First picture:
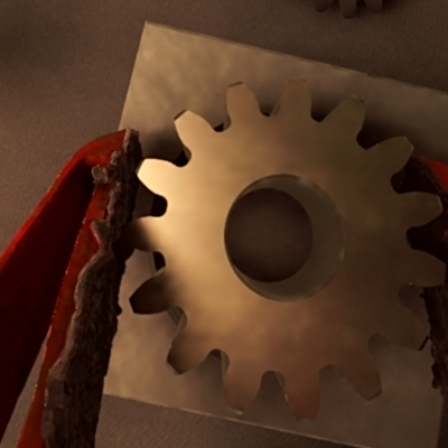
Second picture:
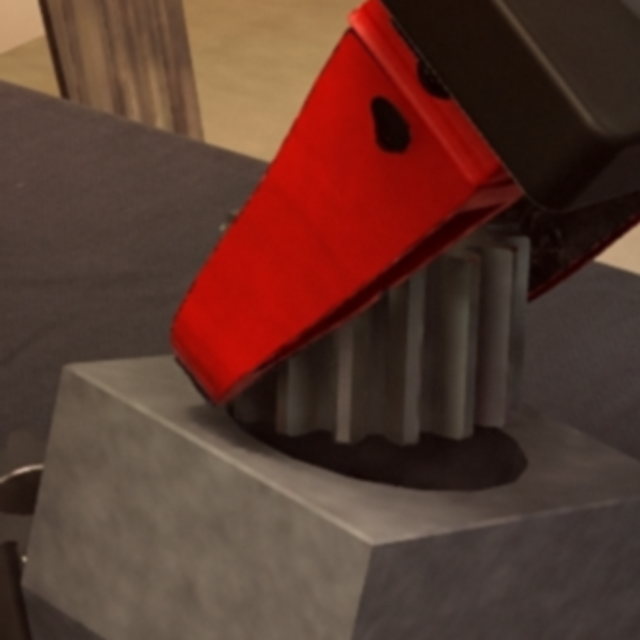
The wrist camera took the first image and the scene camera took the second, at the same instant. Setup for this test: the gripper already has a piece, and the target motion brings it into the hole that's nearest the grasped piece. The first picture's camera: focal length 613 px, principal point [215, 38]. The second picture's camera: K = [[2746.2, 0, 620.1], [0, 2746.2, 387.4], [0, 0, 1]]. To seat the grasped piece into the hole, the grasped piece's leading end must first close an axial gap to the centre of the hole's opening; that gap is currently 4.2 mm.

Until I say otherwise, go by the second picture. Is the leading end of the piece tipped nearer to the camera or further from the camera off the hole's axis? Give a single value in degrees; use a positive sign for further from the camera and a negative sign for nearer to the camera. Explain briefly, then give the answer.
Leading end at [369, 400]
10 mm back along its center line: [372, 331]
If it were straight, that would be at [385, 333]
The difference has a component of 0.4 px further from the camera
At about 2.06 px/mm, that's 0.4 / 2.06 = 0.2 mm
Its tail end leans asin(0.2 / 10) = 1° that way, so its leading end points nearer to the camera
Answer: -1
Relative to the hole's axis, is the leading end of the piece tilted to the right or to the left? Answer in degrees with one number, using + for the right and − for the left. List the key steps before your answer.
Leading end at [369, 400]
10 mm back along its center line: [372, 331]
If it were straight, that would be at [385, 333]
The difference has a component of 13.0 px to the left
At about 7.22 px/mm, that's 13.0 / 7.22 = 1.8 mm
Its tail end leans asin(1.8 / 10) = 10° that way, so its leading end points to the right
Answer: +10
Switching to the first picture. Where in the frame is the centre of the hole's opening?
[271, 238]
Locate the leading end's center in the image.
[267, 234]
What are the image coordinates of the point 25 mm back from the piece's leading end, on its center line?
[284, 236]
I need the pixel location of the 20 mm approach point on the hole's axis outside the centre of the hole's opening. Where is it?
[295, 264]
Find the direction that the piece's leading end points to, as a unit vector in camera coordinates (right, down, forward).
[-0.01, 0.30, 0.96]
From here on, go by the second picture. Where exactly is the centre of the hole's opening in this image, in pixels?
[377, 430]
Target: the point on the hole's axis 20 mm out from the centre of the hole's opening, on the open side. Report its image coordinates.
[407, 296]
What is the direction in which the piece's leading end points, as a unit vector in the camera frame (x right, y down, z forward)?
[-0.06, 0.96, 0.28]
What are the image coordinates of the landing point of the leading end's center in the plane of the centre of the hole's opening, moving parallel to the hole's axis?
[363, 428]
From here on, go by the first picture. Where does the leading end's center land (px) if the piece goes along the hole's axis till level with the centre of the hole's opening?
[263, 229]
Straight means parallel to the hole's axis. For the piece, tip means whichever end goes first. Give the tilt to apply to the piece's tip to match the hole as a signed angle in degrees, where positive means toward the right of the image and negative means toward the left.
-4°
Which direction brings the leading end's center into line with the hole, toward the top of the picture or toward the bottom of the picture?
down
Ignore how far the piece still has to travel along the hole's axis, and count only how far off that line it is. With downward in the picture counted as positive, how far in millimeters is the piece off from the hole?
-1.4 mm
